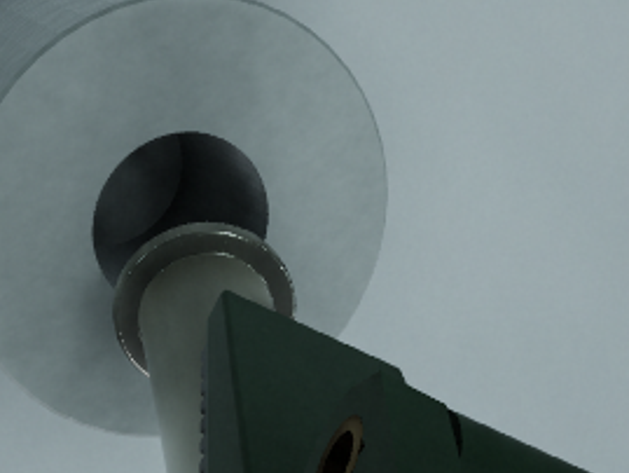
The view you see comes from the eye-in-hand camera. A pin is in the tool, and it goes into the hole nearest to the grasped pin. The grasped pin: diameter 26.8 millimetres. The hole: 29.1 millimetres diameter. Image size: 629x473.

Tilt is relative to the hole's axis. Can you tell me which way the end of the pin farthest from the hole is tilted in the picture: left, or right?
Left

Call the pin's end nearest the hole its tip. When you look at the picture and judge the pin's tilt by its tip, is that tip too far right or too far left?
The tip is too far right.

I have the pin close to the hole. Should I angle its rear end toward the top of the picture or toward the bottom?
Top

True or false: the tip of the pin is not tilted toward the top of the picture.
False

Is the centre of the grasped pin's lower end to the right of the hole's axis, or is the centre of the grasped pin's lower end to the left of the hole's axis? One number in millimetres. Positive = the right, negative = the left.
-1.0

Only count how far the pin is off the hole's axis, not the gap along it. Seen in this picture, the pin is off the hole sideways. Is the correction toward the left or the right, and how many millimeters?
Toward the right, 1.0 mm

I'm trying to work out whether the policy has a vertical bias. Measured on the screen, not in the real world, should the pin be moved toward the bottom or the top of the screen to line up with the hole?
Top

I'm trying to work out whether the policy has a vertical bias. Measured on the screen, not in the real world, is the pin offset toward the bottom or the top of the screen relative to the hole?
Bottom

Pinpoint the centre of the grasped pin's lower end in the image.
(202, 303)

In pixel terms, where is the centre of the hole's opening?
(182, 224)

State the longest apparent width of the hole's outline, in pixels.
188

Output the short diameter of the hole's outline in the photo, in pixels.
168

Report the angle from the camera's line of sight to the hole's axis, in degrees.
26

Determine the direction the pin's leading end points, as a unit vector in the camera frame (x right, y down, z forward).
[-0.04, -0.39, 0.92]

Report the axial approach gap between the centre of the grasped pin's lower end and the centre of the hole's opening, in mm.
11.6

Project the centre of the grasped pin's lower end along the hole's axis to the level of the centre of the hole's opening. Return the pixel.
(174, 280)

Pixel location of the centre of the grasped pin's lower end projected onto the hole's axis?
(210, 244)
